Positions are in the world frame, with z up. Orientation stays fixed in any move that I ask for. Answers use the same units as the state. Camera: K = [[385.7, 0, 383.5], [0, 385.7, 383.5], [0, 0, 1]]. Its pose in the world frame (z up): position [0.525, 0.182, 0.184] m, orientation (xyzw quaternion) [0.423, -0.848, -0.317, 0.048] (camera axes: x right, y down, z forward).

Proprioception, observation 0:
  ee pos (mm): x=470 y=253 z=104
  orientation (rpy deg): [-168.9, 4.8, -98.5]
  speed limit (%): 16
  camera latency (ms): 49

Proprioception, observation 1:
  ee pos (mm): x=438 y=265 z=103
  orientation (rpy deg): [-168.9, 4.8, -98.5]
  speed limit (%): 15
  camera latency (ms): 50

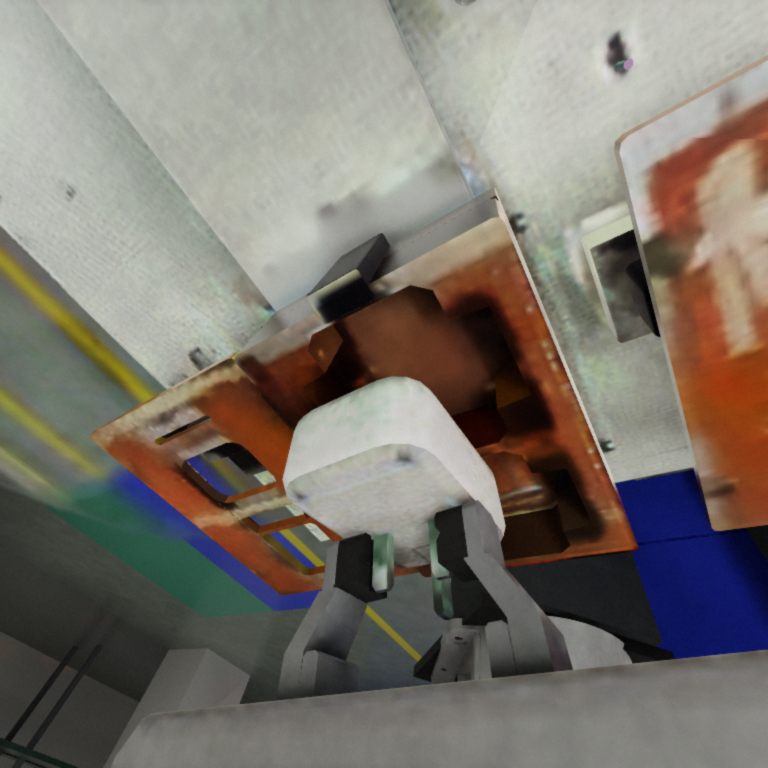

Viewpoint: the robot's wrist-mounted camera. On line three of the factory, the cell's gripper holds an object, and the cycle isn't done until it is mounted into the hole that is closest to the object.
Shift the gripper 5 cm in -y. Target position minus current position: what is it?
x=0 y=-50 z=0
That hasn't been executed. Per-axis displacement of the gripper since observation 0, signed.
x=-32 y=12 z=-1
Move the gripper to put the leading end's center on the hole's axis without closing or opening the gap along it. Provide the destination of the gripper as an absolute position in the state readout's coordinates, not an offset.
x=445 y=259 z=103
